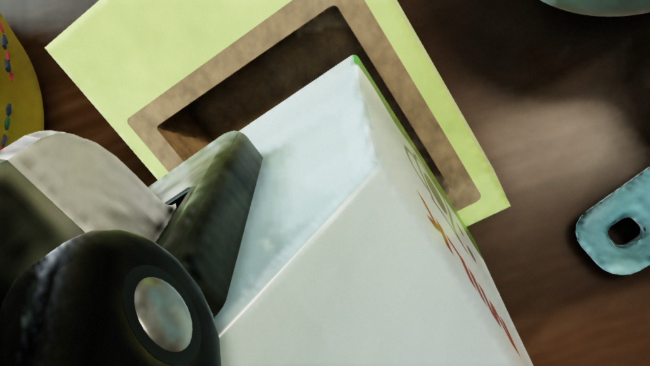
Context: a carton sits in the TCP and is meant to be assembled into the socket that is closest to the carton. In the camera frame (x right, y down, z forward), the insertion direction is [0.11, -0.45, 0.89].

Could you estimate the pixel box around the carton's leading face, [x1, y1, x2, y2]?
[155, 50, 475, 337]
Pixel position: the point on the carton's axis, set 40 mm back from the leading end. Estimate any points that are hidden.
(313, 345)
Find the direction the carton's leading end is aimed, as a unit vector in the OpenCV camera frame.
[0.01, -0.42, 0.91]
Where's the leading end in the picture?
(319, 214)
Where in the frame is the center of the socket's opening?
(303, 160)
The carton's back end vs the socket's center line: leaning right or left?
Right
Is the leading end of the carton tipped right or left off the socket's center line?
Left
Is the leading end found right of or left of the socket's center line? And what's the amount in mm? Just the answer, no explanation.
Right, 7 mm
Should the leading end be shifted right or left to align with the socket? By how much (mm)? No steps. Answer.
Left, 7 mm
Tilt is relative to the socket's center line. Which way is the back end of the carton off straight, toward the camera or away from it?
Toward the camera, by 3.5°.
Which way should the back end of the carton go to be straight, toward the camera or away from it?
Away from the camera, by 3.5°.
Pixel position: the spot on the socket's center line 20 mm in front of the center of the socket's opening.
(289, 198)
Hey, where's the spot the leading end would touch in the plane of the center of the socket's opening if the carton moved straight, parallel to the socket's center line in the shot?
(327, 178)
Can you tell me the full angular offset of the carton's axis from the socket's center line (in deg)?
6.1 deg
